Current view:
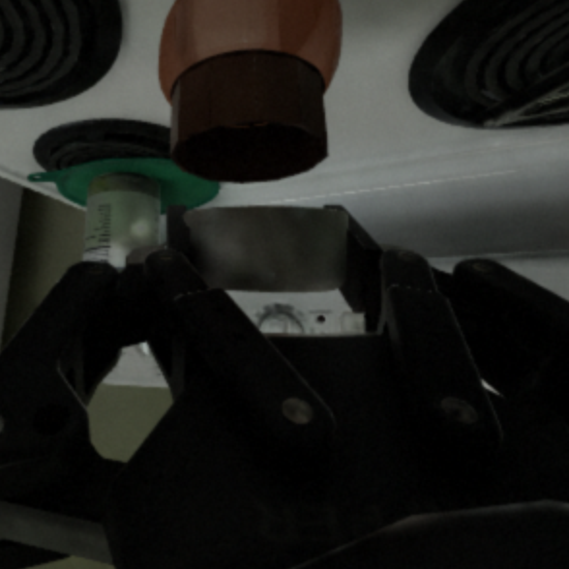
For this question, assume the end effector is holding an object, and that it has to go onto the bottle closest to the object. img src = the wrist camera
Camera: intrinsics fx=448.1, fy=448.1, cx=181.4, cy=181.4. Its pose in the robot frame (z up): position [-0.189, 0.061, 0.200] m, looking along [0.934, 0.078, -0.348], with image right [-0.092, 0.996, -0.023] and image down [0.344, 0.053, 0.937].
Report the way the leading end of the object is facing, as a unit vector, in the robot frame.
[-0.18, -0.02, -0.98]
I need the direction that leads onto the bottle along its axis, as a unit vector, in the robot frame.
[0.00, 0.00, -1.00]
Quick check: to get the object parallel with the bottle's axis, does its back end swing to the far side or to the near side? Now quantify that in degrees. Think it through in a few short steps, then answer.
If it were straight, the object would be seen about 74° from end-on
It's seen about 84° from end-on
Its back end leans 84 - 74 = 10° to the far side, so its leading end points to the near side
So: 10° to the near side
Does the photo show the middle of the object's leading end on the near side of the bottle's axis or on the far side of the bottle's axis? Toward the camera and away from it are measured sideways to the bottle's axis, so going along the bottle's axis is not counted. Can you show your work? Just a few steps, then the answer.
Leading end at (262, 214), bottle at (248, 157)
Gap along the axis ≈ 12.1 mm
Pushed straight on, it lands at (261, 181)
Its miss has a component of 24.7 px to the far side
Scale that way ≈ 1.13 px/mm
Offset = 24.7 / 1.13 = 21.9 mm
So: Far side
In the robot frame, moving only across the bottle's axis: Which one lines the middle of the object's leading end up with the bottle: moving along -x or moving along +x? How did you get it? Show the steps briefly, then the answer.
Move right ≈ -3.9 mm, along [-0.25, 0.97, 0.00]
Move to the far side ≈ -21.7 mm, along [0.97, 0.25, 0.00]
x: -3.9 × -0.25 + -21.7 × 0.97 = -20.1 mm
So: -x
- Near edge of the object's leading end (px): (263, 205)
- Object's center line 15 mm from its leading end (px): (263, 259)
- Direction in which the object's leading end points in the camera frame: [0.02, -0.99, 0.17]
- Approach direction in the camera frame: [0.02, -0.94, 0.35]
